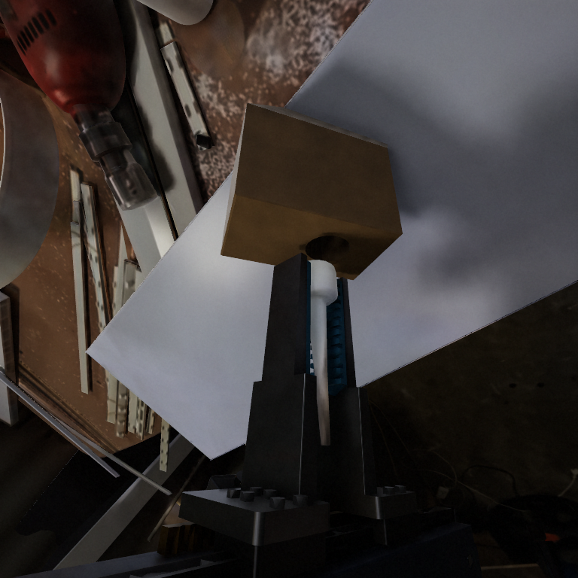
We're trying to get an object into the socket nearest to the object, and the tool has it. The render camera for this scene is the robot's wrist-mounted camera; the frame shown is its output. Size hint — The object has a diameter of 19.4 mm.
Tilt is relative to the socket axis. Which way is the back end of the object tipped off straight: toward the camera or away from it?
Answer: The back end is tipped toward the camera.
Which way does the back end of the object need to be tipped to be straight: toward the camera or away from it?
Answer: The back end needs to be tipped away from the camera.
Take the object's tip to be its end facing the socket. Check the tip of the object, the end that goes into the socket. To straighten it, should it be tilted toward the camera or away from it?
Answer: Toward the camera
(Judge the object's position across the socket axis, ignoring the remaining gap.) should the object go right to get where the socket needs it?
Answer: yes
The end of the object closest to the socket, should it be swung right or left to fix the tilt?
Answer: It should be swung right.
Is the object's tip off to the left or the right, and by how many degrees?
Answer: The left, 2°
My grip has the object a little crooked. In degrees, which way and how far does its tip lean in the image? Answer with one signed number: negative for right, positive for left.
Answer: 2°
